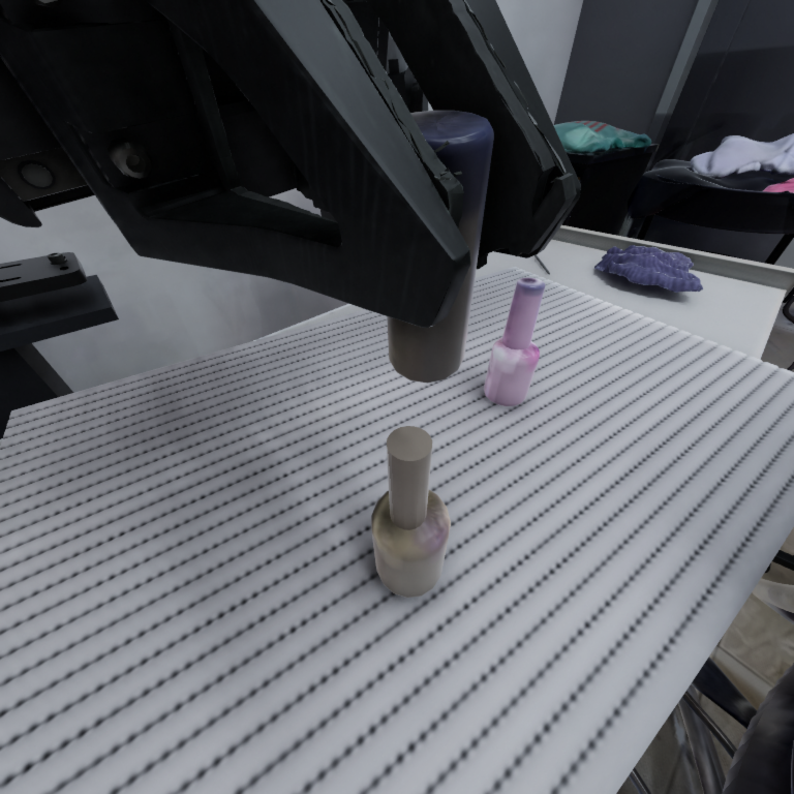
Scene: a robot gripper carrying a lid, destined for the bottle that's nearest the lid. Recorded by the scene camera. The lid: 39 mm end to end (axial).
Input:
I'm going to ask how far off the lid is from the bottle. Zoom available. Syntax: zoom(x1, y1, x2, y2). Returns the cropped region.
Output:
zoom(300, 300, 530, 530)
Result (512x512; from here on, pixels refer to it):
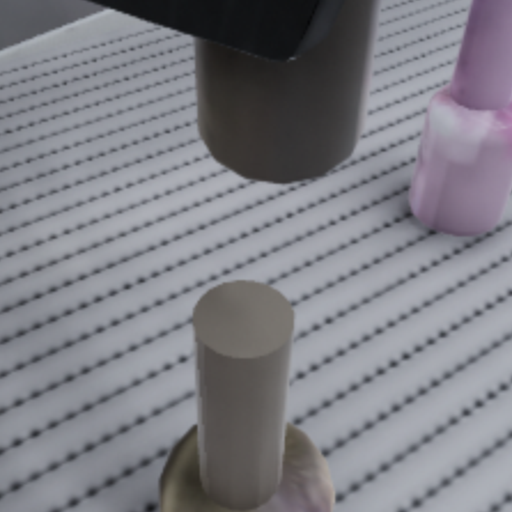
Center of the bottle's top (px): (243, 317)
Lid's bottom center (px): (280, 126)
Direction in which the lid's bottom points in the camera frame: [0.04, 0.62, 0.79]
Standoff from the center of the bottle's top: 25.1 mm
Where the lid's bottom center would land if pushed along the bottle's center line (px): (269, 306)
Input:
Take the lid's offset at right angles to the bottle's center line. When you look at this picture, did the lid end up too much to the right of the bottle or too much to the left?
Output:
right
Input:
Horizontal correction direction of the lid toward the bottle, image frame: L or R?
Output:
L
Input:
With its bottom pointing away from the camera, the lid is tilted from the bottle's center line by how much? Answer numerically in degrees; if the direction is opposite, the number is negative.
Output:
11
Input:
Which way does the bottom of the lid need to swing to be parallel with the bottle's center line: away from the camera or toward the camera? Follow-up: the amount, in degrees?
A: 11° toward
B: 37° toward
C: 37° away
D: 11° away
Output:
A
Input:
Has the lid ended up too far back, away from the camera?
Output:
Yes
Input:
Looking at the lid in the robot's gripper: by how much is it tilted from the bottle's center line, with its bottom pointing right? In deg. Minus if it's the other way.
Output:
1
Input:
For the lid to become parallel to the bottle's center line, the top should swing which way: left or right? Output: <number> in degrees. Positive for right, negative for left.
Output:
1
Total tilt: 11°
